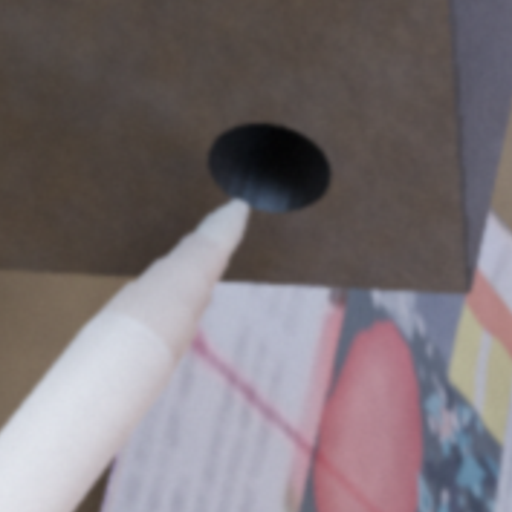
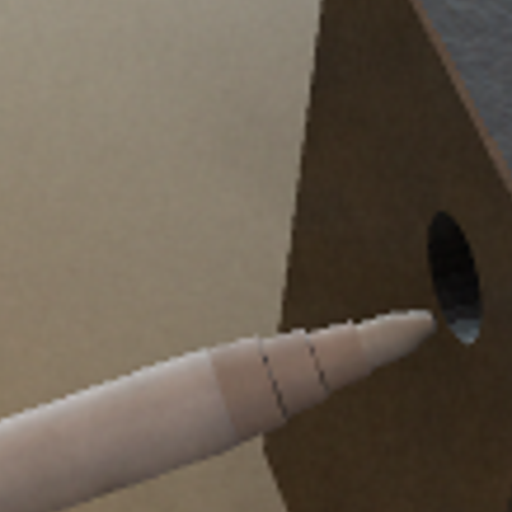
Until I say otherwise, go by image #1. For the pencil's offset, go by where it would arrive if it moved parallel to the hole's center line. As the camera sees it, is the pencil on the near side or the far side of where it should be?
the far side

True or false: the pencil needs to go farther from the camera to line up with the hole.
False

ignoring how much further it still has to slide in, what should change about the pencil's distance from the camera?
make it closer

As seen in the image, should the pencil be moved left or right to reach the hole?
Right

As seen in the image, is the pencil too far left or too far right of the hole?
Too far left

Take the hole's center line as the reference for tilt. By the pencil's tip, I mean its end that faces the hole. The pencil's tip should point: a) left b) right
a

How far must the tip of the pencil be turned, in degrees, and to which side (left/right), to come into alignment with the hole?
15 degrees, left

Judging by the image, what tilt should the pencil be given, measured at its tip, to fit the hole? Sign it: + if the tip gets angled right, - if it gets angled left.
-15°

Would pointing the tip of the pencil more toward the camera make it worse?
Yes

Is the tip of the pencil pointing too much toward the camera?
Yes
